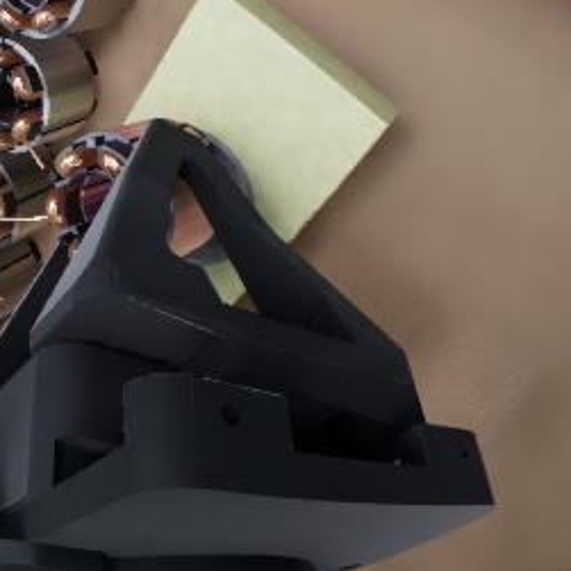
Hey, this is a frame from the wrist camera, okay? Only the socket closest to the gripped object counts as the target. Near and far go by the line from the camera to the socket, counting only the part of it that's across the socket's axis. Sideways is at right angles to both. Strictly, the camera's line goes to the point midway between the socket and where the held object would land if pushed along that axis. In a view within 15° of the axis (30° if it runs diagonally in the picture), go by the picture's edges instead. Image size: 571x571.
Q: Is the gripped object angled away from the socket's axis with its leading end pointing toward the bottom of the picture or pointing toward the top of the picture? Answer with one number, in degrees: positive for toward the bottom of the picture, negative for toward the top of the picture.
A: 6.1
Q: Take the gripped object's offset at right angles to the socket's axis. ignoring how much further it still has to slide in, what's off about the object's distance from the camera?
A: it's too close
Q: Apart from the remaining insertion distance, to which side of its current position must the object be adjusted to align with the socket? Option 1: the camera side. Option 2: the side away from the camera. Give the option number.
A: 2
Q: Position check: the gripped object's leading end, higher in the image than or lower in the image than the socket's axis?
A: Higher
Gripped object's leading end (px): [175, 182]
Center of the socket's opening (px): [186, 197]
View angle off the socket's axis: 35.5°
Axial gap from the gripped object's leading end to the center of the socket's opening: 7.2 mm
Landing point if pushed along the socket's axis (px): [187, 174]
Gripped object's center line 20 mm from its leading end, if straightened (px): [135, 206]
